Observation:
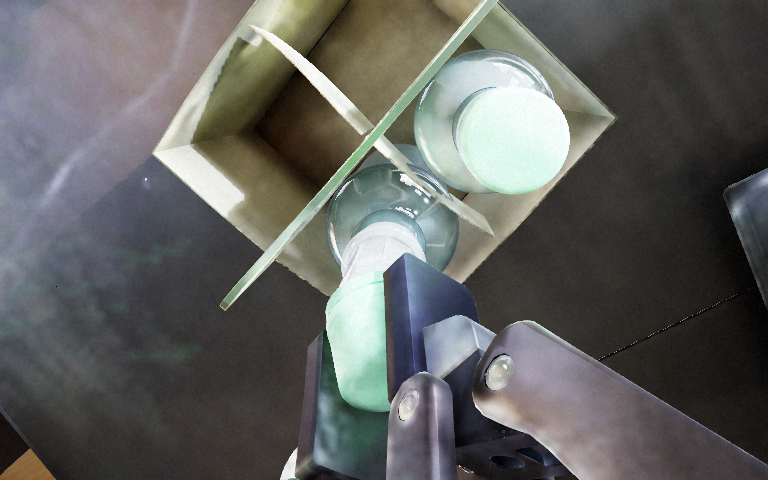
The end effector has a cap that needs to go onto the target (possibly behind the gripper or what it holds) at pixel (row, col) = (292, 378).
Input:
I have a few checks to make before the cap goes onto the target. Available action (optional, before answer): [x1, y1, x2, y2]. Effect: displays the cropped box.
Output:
[270, 190, 450, 370]
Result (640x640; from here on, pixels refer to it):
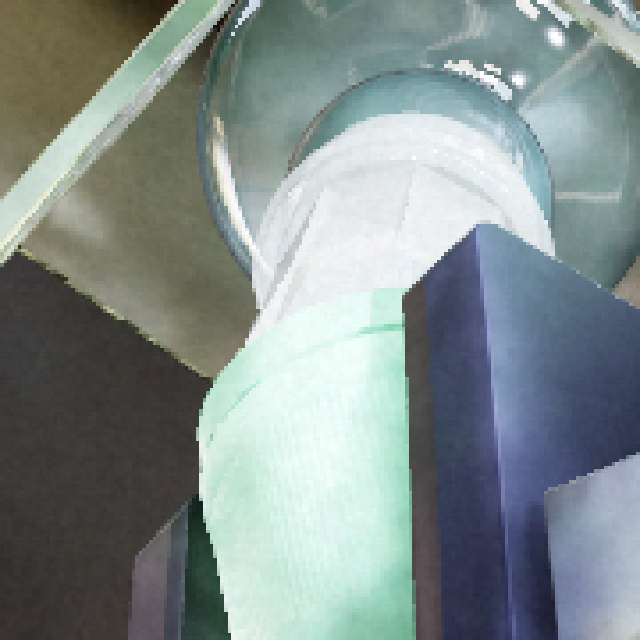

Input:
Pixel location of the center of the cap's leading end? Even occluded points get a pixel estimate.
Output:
(374, 409)

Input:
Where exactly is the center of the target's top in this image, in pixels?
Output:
(384, 363)

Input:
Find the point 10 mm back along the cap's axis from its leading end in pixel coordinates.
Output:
(405, 523)

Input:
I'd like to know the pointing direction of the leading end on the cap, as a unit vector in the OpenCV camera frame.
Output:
[-0.21, -0.67, 0.71]

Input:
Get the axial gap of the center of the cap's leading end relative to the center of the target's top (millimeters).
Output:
8 mm

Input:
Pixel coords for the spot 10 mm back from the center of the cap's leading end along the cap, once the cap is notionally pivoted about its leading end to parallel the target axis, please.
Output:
(362, 467)

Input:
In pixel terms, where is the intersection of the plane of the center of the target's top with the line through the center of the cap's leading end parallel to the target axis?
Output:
(383, 367)

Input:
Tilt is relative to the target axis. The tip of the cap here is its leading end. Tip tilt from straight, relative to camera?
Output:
25.3° toward the camera.

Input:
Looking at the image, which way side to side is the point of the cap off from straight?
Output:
Left

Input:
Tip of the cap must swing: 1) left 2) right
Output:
2

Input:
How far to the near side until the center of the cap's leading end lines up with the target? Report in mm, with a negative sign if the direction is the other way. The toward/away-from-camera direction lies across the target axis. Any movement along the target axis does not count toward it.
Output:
0
